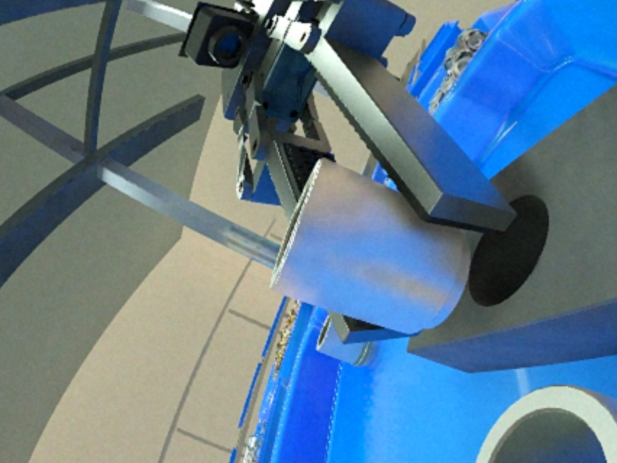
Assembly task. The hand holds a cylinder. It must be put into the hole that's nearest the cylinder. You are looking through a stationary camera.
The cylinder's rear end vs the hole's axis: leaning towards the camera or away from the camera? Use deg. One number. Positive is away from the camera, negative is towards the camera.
-6.2

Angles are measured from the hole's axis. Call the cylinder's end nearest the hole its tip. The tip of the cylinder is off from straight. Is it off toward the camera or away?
away

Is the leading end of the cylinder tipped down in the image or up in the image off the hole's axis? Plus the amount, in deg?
3.3° up

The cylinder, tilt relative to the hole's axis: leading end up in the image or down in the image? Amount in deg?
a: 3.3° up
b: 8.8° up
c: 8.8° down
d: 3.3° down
a

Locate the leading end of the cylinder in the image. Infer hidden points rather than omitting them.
[439, 279]

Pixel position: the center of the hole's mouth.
[504, 248]

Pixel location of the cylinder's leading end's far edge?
[421, 266]

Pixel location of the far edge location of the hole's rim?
[479, 239]

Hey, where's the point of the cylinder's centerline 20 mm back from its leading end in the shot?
[348, 244]

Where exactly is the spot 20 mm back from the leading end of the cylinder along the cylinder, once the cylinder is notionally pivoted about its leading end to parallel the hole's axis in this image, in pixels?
[350, 236]

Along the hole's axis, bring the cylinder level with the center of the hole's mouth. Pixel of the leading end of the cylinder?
[484, 299]
